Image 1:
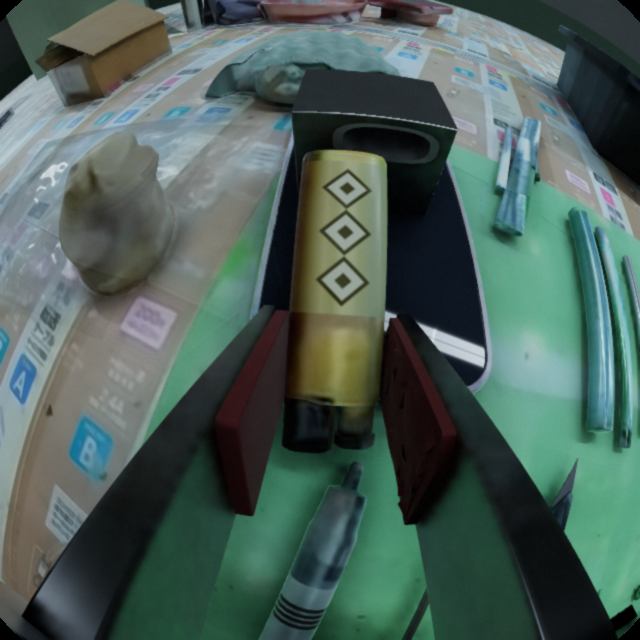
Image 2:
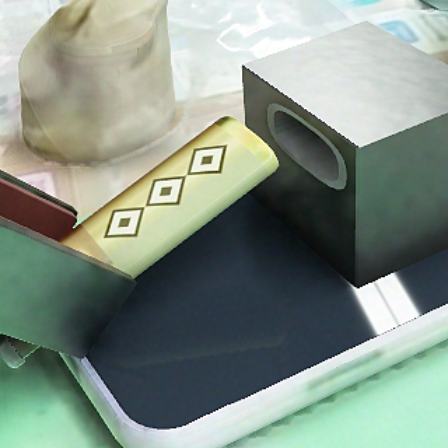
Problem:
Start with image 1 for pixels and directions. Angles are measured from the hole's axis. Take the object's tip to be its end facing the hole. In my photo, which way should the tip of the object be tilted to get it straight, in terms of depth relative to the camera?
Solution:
Away from the camera

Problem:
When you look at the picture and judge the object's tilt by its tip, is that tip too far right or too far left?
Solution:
The tip is too far right.

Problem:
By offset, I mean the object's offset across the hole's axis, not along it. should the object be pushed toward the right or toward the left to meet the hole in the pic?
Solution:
toward the right
